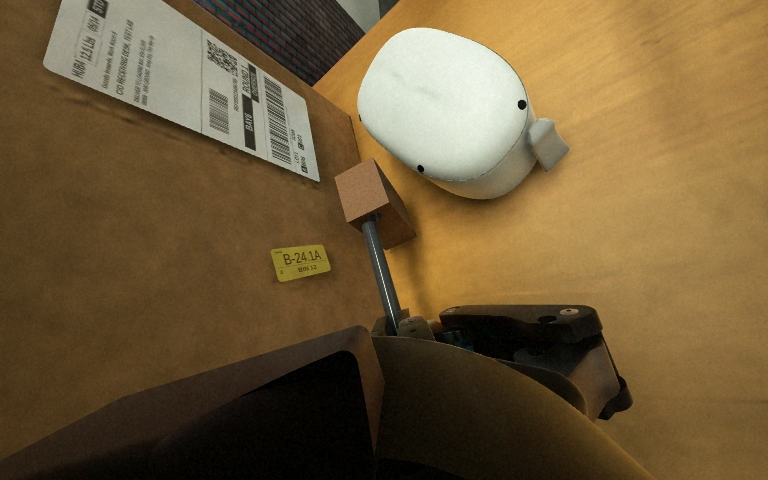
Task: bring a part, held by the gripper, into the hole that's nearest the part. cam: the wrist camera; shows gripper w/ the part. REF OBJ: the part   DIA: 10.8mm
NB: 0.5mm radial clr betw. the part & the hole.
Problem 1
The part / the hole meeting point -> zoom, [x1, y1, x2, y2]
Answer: [330, 190, 430, 290]
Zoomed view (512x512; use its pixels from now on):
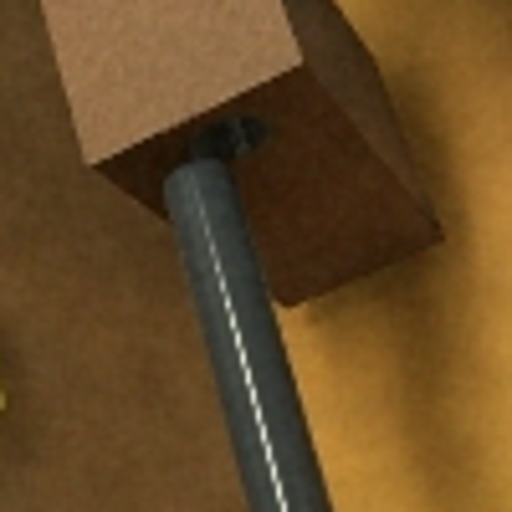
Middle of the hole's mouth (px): (229,140)
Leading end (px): (196,175)
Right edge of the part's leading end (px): (231,165)
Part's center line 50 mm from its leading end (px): (283,482)
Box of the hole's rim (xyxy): [191, 118, 267, 162]
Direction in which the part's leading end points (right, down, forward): [-0.26, -0.85, 0.46]
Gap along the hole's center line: 3 mm
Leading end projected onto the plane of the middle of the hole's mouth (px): (191,160)
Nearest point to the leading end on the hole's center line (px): (234,156)
